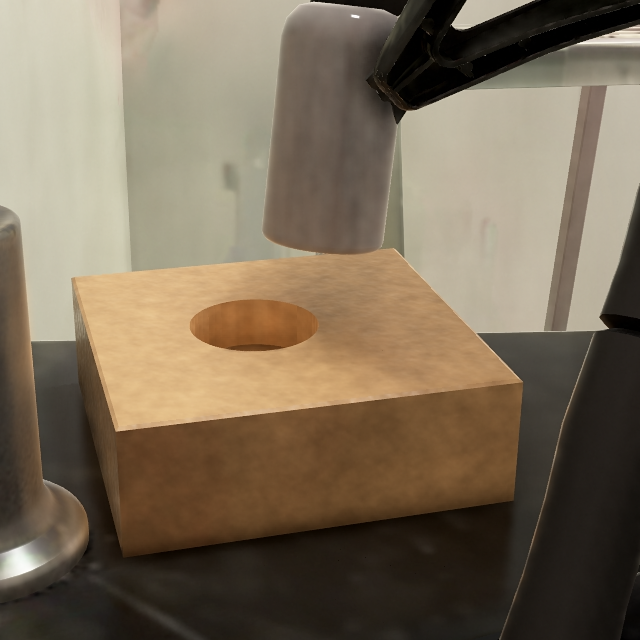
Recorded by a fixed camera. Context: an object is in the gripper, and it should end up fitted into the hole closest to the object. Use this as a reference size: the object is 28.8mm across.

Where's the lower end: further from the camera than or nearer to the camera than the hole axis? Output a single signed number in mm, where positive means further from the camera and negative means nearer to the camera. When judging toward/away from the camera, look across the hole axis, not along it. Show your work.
Lower end at x=321, y=242, hole at x=254, y=324
Gap along the axis ≈ 15.9 mm
Pushed straight in, it lands at x=320, y=304
Its miss has a component of 19.3 px further from the camera
Scale that way ≈ 1.67 px/mm
Offset = 19.3 / 1.67 = 11.6 mm
Answer: 11.6

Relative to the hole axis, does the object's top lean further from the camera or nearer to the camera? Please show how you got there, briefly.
If it were straight, the object would be seen about 70° from end-on
It's seen about 79° from end-on
Its top leans 79 - 70 = 9° further from the camera, so its lower end points nearer to the camera
Answer: further

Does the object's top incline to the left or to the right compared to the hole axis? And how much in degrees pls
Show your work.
Lower end at x=321, y=242
50 mm back along its center line: x=345, y=26
If it were straight, that would be at x=324, y=29
The difference has a component of 22.8 px to the right
At about 4.48 px/mm, that's 22.8 / 4.48 = 5.1 mm
Its top leans asin(5.1 / 50) = 6° that way, so its lower end points to the left
Answer: right, 6°

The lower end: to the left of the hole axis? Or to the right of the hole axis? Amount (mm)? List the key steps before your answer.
Lower end at x=321, y=242, hole at x=254, y=324
Gap along the axis ≈ 15.9 mm
Pushed straight in, it lands at x=320, y=304
Its miss has a component of 66.6 px to the right
Scale that way ≈ 4.23 px/mm
Offset = 66.6 / 4.23 = 15.7 mm
Answer: right, 15.7 mm
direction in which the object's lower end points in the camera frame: [-0.11, 0.96, 0.25]
